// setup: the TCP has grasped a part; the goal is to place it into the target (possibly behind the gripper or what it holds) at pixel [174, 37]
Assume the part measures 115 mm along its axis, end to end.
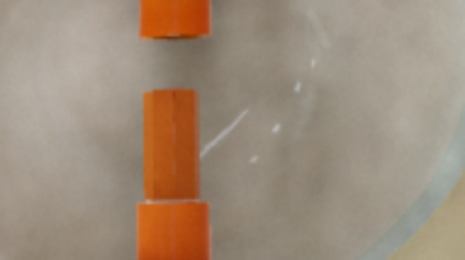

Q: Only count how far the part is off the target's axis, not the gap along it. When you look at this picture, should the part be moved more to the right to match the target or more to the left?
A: right

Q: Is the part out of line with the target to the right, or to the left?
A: left

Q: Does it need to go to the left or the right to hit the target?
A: right

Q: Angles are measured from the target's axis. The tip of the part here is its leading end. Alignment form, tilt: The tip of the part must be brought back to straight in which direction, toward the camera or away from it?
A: The tip must be brought back 8° toward the camera.
